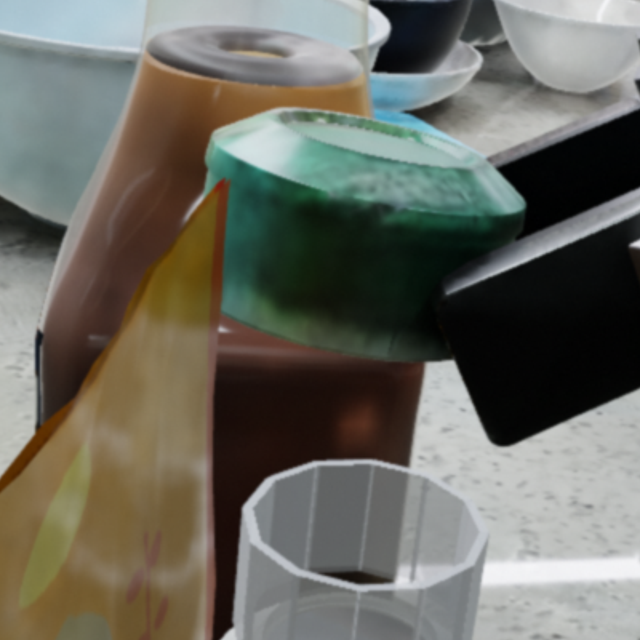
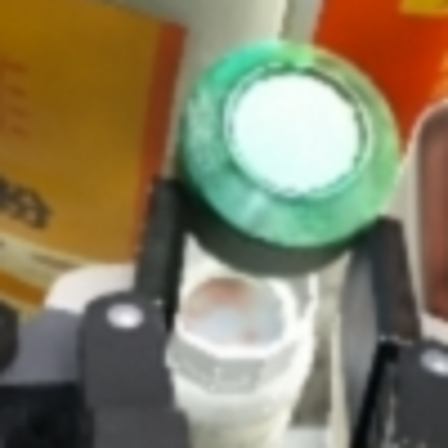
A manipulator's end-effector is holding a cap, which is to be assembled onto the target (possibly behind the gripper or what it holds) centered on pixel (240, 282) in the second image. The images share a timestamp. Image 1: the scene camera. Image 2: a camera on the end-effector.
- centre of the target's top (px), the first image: (367, 519)
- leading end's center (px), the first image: (341, 308)
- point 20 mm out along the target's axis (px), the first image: (383, 388)
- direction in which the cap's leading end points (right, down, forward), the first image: [-0.23, 0.94, 0.25]
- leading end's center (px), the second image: (272, 181)
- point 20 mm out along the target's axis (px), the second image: (251, 235)
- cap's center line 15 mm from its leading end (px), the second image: (289, 147)
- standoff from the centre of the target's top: 30.1 mm
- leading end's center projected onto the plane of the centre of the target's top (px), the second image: (253, 255)
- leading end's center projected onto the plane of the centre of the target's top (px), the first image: (319, 509)
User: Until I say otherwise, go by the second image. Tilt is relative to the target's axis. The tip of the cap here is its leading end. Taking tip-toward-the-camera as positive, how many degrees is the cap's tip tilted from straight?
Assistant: -5 degrees
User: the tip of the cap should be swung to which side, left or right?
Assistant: right
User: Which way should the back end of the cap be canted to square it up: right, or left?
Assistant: It should be canted left.
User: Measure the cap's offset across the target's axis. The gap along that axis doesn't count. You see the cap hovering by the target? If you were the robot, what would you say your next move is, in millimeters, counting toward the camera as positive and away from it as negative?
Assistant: +6.7 mm
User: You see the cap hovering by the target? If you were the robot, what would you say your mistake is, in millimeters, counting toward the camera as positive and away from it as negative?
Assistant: -6.7 mm
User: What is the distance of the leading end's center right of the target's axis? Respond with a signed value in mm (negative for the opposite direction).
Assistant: 1.5
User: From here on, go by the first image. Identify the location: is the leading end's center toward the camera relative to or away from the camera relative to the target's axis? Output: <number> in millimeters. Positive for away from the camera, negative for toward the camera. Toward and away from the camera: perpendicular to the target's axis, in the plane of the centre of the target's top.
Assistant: 1.4
